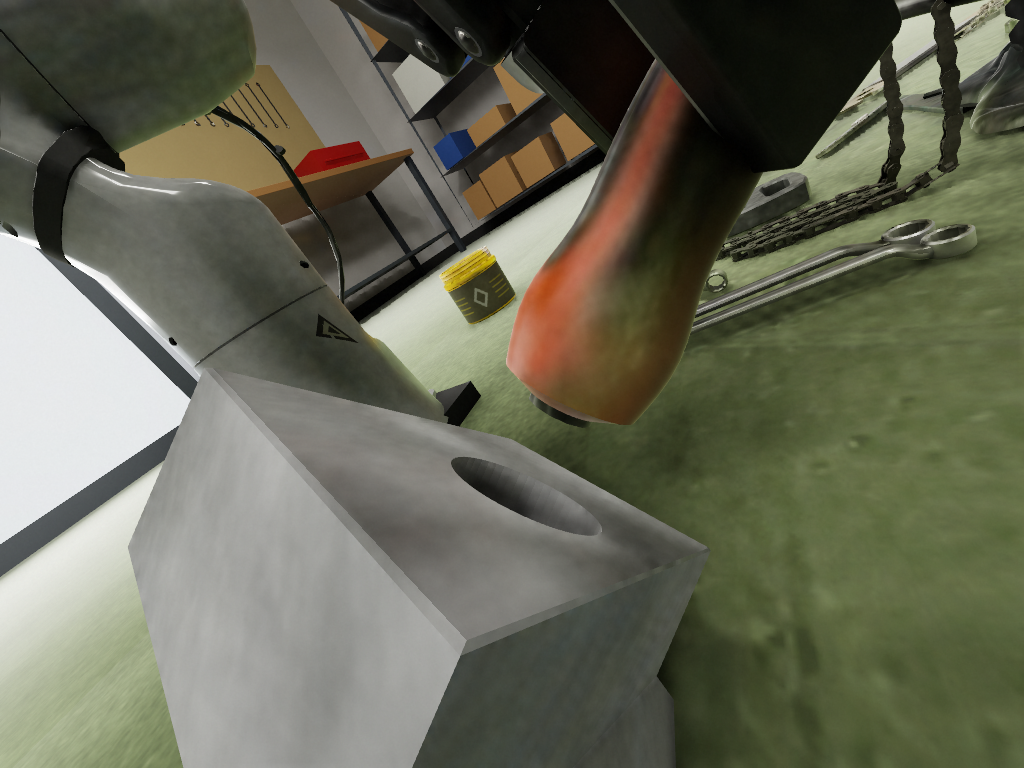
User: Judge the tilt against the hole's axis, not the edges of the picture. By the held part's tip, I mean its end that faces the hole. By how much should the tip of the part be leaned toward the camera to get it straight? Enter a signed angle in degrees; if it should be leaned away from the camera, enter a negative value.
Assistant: 14°
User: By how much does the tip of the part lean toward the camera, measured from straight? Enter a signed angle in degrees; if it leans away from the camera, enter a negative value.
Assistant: -14°
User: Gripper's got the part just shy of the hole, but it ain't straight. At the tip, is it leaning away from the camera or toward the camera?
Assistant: Away
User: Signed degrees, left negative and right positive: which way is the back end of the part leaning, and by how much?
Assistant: +3°
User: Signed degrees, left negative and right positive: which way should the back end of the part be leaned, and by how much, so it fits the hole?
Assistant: -3°
